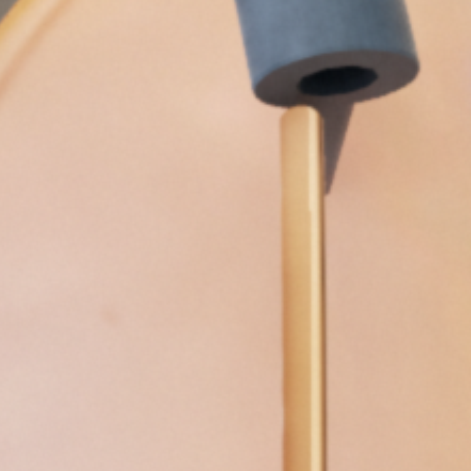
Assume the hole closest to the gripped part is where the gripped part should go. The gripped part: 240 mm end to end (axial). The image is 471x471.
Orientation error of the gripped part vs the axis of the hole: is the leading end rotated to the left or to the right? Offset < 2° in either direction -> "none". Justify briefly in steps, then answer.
Leading end at (301, 113)
30 mm back along its center line: (303, 320)
If it were straight, that would be at (339, 324)
The difference has a component of 32.2 px to the left
At about 7.84 px/mm, that's 32.2 / 7.84 = 4.1 mm
Its rear end leans asin(4.1 / 30) = 8° that way, so its leading end points to the right
So: Right

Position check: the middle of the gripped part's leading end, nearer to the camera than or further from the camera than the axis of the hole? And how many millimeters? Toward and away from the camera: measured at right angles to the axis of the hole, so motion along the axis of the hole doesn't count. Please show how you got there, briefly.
Leading end at (301, 113), hole at (336, 81)
Gap along the axis ≈ 1.8 mm
Pushed straight in, it lands at (298, 101)
Its miss has a component of 14.1 px further from the camera
Scale that way ≈ 2.47 px/mm
Offset = 14.1 / 2.47 = 5.7 mm
So: 5.7 mm further

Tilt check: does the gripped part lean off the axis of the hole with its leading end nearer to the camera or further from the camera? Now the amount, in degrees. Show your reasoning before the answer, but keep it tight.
If it were straight, the gripped part would be seen about 71° from end-on
It's seen about 60° from end-on
Its rear end leans 71 - 60 = 11° nearer to the camera, so its leading end points further from the camera
So: 11° further

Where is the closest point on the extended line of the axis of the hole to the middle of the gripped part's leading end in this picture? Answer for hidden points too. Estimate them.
(339, 93)
